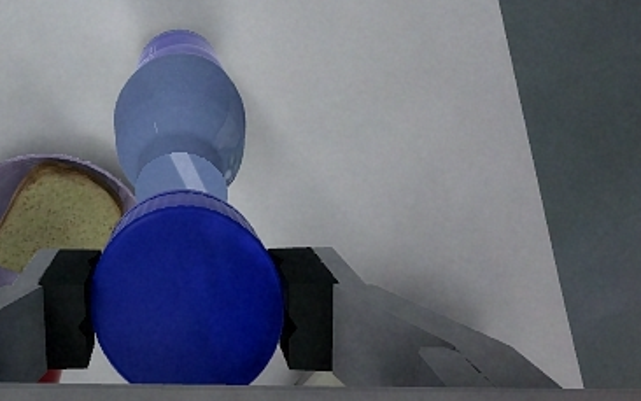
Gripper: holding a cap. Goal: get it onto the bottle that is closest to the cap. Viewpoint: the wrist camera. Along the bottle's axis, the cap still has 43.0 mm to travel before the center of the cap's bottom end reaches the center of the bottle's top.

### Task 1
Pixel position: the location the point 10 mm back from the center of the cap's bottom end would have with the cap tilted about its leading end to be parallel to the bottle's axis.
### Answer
(184,304)

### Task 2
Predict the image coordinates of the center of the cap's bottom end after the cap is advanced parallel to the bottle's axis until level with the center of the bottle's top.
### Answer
(180,180)

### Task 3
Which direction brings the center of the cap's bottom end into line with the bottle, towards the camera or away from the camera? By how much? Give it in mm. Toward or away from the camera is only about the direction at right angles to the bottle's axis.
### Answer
6 mm away

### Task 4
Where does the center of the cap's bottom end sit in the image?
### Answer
(183,270)

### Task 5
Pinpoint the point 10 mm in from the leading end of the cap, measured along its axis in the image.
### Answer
(184,287)

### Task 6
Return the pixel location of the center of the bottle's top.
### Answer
(181,194)

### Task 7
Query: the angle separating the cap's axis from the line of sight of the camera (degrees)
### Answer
21

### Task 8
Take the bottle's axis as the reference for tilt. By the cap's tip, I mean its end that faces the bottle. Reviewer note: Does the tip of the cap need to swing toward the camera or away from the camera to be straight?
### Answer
The tip needs to swing 23° toward the camera.

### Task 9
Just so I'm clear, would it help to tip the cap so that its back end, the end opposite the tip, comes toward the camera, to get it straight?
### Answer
No
